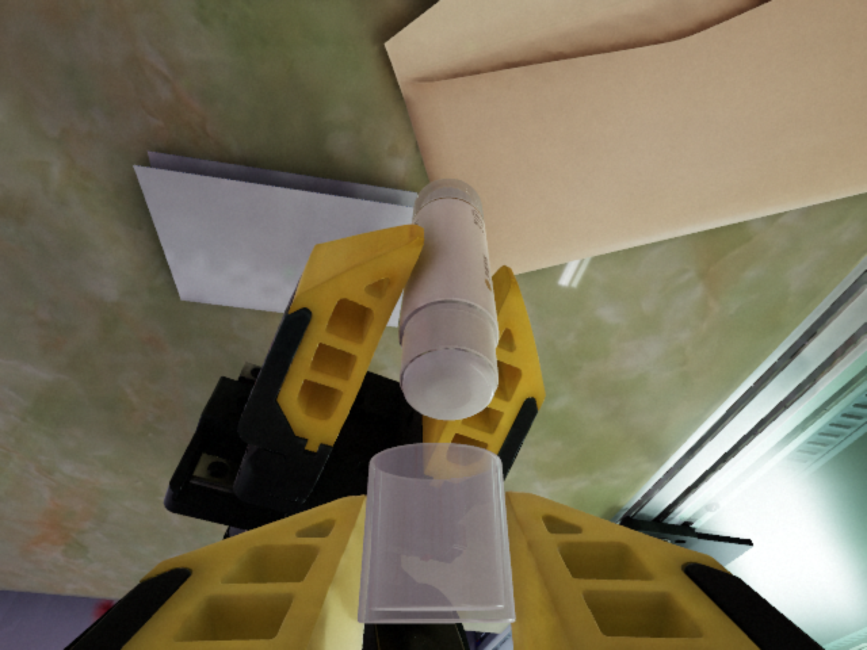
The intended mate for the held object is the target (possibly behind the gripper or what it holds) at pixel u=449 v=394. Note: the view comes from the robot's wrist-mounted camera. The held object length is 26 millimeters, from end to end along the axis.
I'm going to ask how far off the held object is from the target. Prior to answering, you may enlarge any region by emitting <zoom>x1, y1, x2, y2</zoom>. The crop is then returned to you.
<zoom>180, 180, 650, 650</zoom>
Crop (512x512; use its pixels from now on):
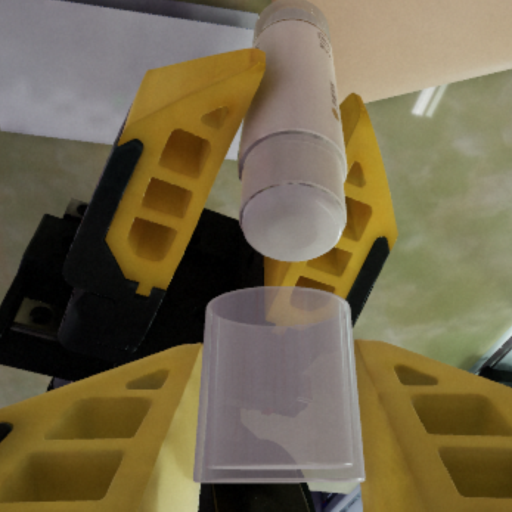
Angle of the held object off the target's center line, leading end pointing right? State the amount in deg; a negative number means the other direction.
0.1
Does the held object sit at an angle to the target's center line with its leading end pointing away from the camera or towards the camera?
Towards
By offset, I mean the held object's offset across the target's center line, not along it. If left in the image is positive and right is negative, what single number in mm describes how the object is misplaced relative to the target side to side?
+3 mm
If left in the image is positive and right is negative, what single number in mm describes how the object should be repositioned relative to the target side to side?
-3 mm
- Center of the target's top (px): (293, 234)
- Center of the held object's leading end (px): (278, 308)
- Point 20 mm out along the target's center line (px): (296, 321)
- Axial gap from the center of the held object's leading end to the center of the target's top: 17 mm
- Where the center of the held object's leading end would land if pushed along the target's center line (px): (278, 236)
